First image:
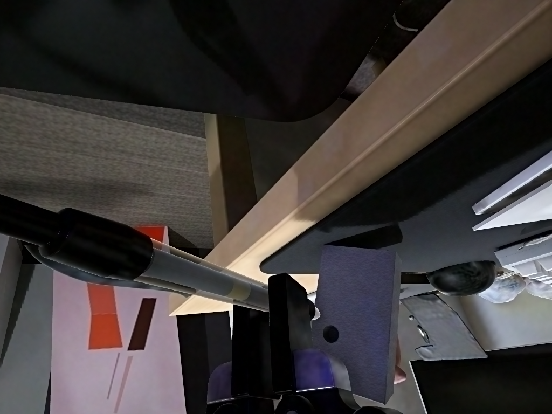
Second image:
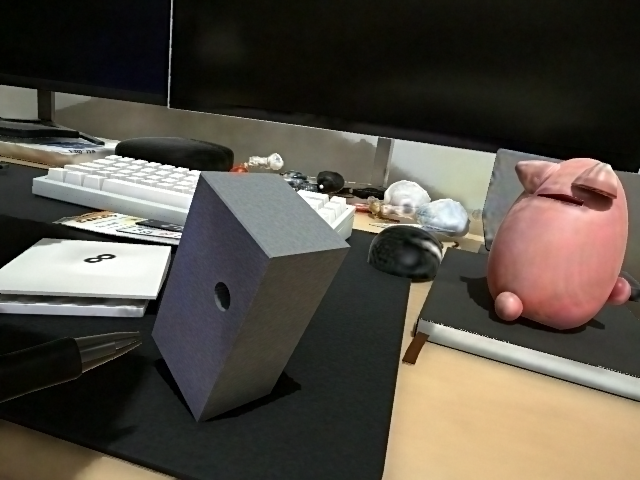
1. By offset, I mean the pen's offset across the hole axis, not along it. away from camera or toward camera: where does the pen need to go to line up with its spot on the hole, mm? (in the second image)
toward camera, 7.3 mm
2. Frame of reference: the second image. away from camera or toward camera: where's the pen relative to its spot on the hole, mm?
away from camera, 7.3 mm
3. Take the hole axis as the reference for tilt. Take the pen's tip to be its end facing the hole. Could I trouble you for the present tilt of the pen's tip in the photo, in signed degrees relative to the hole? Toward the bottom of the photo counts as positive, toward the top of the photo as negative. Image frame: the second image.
-3.1°
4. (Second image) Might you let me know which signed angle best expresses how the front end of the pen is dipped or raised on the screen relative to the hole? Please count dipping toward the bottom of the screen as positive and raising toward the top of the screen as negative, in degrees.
-3.1°
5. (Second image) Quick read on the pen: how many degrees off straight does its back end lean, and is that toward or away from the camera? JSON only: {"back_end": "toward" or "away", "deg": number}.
{"back_end": "away", "deg": 2.9}
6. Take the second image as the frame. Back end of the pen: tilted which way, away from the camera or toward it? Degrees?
Away from the camera, 2.9°
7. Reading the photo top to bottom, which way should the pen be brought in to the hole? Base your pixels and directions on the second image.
Toward the top
